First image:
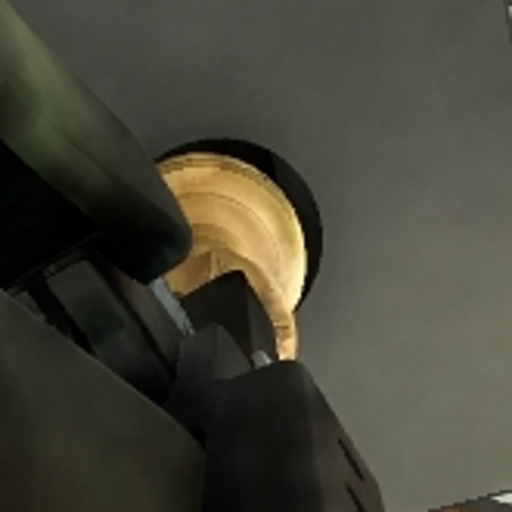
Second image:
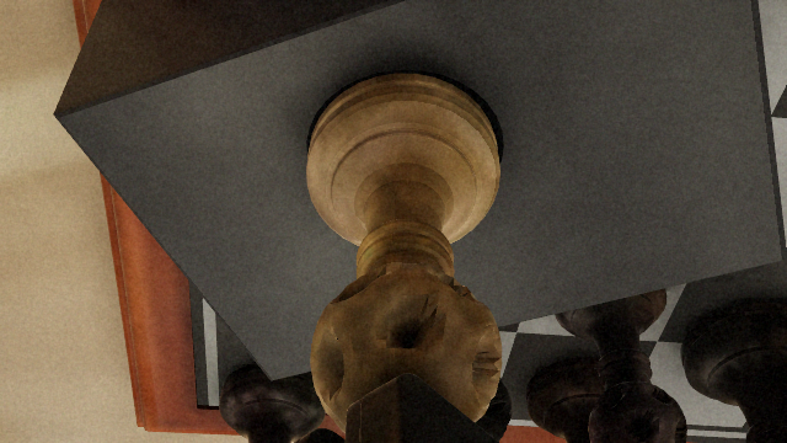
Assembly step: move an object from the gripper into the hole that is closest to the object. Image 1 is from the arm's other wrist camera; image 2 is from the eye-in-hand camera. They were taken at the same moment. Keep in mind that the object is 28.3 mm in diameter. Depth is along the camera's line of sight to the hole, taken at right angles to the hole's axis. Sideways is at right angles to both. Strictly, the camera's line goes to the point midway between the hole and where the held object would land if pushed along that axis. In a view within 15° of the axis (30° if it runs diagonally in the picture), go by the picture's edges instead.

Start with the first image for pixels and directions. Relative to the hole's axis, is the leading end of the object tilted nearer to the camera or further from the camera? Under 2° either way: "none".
further
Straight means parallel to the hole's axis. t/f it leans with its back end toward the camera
true
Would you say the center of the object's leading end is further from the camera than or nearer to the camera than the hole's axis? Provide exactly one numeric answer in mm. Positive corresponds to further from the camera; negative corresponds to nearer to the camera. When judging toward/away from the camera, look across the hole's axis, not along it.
-1
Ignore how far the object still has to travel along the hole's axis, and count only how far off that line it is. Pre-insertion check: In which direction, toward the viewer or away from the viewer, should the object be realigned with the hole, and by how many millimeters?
Away from the viewer, 1 mm
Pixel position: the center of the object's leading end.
[201, 252]
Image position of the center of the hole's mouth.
[216, 245]
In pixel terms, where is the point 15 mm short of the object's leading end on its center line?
[201, 278]
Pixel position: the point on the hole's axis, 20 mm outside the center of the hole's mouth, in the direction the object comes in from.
[240, 283]
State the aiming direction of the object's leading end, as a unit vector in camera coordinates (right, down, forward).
[-0.05, -0.06, 1.00]
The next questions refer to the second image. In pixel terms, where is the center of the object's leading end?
[402, 154]
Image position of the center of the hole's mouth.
[405, 151]
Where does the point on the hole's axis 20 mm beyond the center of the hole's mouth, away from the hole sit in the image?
[406, 243]
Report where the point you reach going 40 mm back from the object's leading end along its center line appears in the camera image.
[409, 339]
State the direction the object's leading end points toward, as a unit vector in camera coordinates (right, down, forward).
[-0.01, -0.59, 0.80]
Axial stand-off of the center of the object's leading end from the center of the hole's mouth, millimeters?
4 mm
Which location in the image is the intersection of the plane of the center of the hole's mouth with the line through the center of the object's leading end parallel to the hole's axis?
[402, 137]
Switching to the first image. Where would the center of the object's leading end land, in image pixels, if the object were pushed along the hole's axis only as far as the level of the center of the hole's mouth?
[197, 245]
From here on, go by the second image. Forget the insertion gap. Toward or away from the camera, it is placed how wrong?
Too much toward the camera
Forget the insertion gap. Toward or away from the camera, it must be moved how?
Away from the camera
